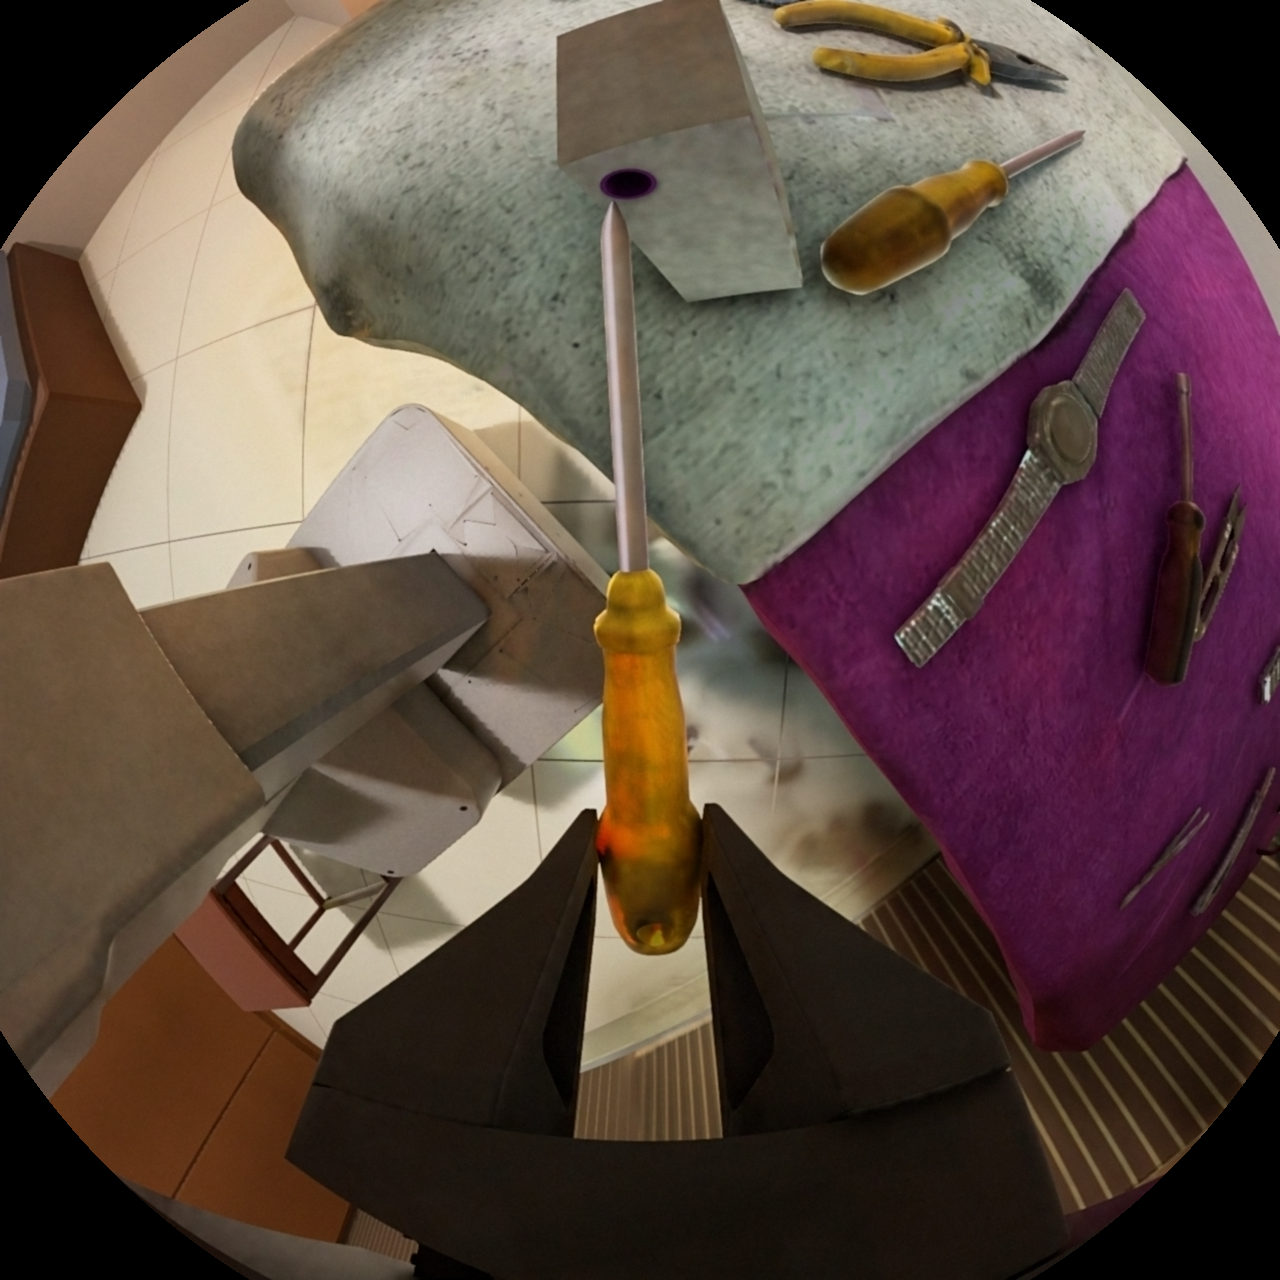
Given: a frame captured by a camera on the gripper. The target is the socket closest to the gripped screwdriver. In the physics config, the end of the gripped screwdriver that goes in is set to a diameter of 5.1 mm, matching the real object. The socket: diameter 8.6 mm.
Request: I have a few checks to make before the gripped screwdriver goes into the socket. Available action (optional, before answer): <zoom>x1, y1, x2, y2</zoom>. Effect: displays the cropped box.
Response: <zoom>530, 160, 730, 360</zoom>
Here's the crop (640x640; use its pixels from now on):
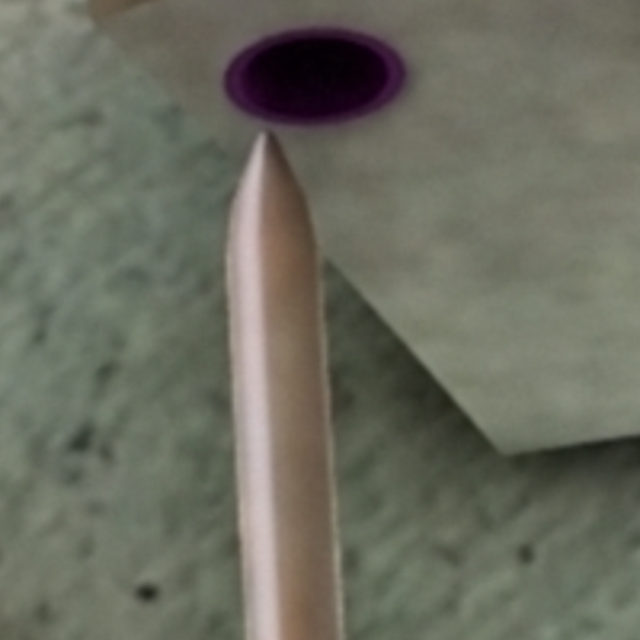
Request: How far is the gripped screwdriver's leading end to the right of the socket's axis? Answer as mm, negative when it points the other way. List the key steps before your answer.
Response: Leading end at (266, 136), socket at (314, 78)
Gap along the axis ≈ 4.1 mm
Pushed straight in, it lands at (262, 85)
Its miss has a component of 52.2 px left
Scale that way ≈ 17.46 px/mm
Offset = 52.2 / 17.46 = 3.0 mm
=> -3.0
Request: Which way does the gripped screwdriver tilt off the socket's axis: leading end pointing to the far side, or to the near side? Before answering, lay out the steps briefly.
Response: Leading end at (266, 136)
20 mm back along its center line: (282, 427)
If it were straight, that would be at (287, 416)
The difference has a component of 11.4 px to the far side
At about 7.64 px/mm, that's 11.4 / 7.64 = 1.5 mm
Its tail end leans asin(1.5 / 20) = 4° that way, so its leading end points to the near side
=> Near side
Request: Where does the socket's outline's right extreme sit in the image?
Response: (390, 74)
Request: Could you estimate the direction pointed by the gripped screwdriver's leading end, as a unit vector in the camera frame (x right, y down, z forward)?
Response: [-0.05, -0.96, -0.29]
